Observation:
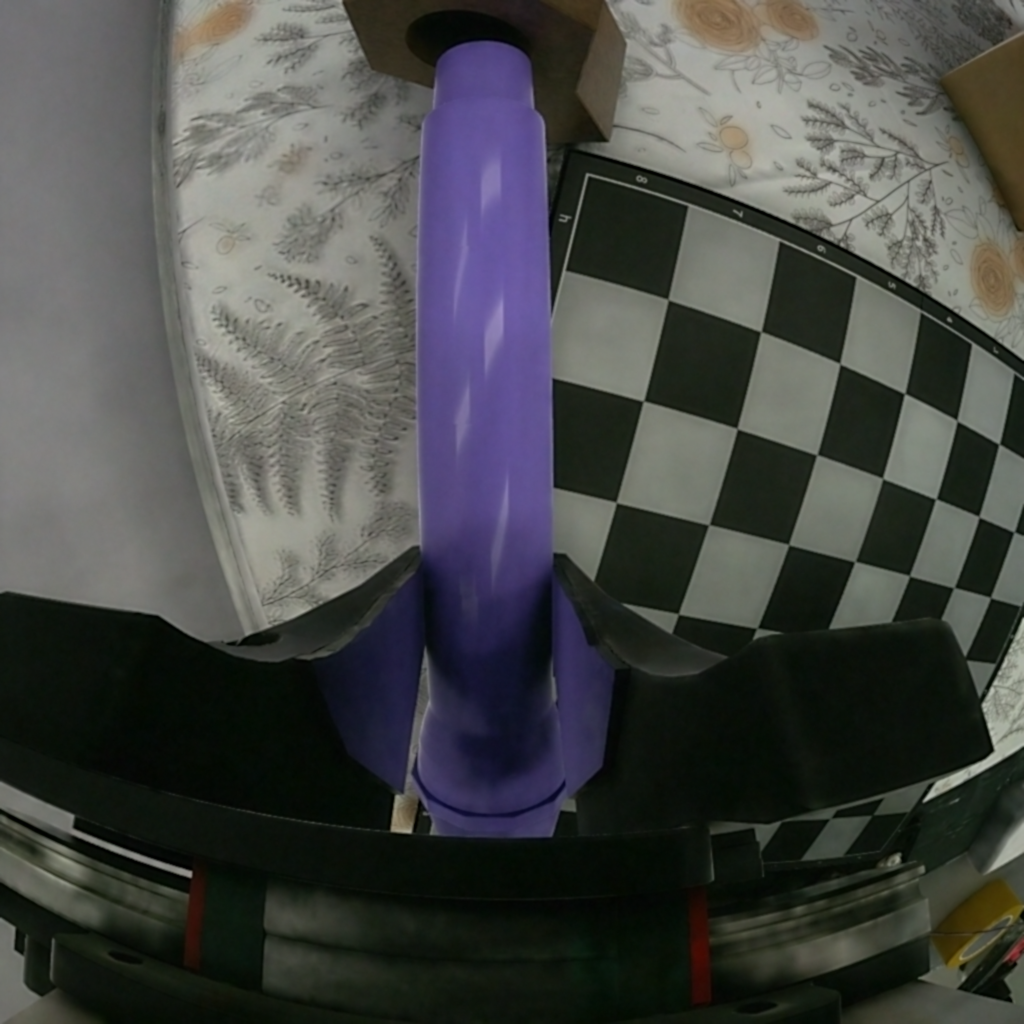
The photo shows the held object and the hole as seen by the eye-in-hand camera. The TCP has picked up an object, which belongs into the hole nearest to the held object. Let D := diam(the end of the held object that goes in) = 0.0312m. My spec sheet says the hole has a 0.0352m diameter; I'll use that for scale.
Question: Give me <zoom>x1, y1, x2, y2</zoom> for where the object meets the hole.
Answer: <zoom>320, 0, 900, 580</zoom>
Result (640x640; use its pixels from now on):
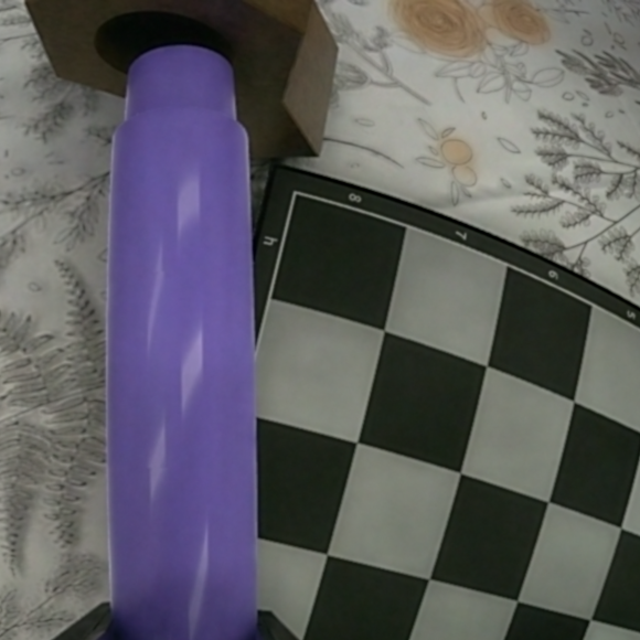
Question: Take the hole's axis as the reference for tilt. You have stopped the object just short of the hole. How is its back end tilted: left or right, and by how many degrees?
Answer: Right, 11°
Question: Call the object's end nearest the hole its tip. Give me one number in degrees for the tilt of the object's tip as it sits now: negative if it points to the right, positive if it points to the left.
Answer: +11°
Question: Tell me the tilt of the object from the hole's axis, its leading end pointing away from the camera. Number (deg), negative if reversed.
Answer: +3
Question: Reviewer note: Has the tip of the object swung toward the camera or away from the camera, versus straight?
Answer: The tip has swung 3° away from the camera.
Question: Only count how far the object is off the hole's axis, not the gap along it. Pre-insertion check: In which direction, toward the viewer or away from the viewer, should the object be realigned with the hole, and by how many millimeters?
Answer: Away from the viewer, 1.9 mm
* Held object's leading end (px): (180, 71)
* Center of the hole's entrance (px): (164, 51)
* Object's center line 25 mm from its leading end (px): (180, 154)
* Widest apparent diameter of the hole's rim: 144 px
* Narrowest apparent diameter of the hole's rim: 72 px
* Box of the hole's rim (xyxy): [93, 11, 235, 86]
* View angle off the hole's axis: 56°
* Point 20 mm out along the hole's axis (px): (146, 114)
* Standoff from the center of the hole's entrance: 6.3 mm
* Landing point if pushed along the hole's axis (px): (185, 52)
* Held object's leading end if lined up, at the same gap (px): (158, 70)
